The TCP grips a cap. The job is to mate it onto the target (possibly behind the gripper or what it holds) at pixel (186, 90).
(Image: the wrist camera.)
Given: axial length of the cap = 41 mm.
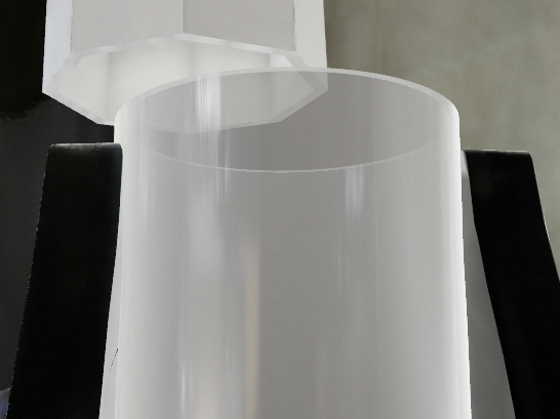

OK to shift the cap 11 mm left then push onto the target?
Yes. It's already straight, so go ahead.
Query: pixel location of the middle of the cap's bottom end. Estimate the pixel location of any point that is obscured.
(287, 129)
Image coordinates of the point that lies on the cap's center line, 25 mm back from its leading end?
(290, 374)
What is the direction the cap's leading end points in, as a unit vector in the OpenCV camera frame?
[-0.02, -0.95, 0.31]
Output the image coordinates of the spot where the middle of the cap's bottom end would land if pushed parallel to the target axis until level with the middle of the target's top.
(285, 87)
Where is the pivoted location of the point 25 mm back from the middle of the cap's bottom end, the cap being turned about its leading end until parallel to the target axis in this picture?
(297, 374)
